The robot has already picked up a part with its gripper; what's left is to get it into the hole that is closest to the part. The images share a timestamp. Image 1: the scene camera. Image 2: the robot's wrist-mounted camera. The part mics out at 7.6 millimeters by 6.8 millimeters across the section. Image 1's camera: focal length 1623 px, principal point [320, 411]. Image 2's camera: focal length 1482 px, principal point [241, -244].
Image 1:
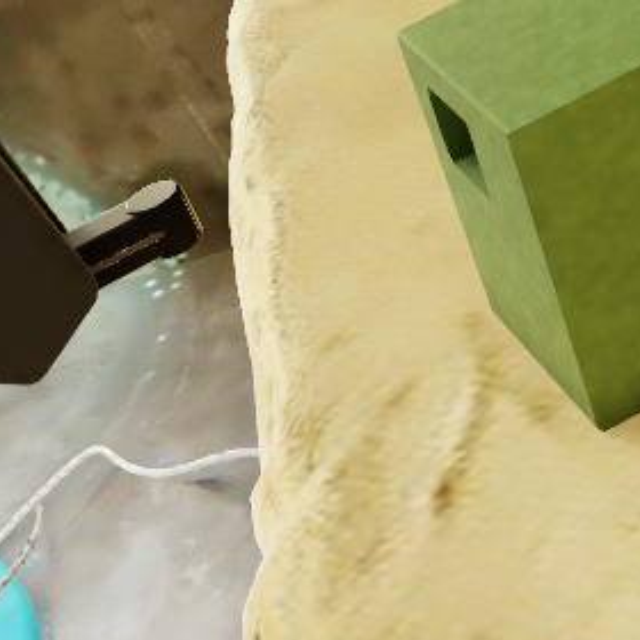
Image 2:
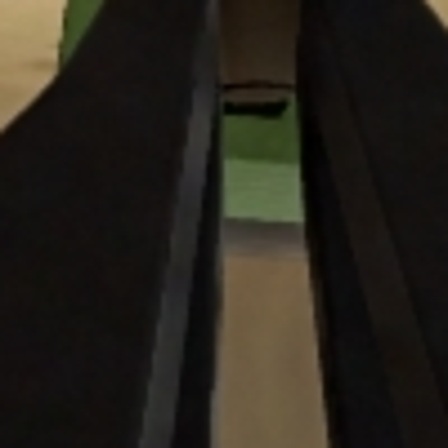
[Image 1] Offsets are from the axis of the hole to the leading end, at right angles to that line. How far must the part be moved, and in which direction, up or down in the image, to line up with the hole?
8 mm down
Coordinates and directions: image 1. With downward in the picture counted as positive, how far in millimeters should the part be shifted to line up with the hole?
+8 mm
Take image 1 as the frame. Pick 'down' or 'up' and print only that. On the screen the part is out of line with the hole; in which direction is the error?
up
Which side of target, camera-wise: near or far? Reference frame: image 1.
Near.
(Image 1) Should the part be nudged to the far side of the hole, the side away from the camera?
Yes
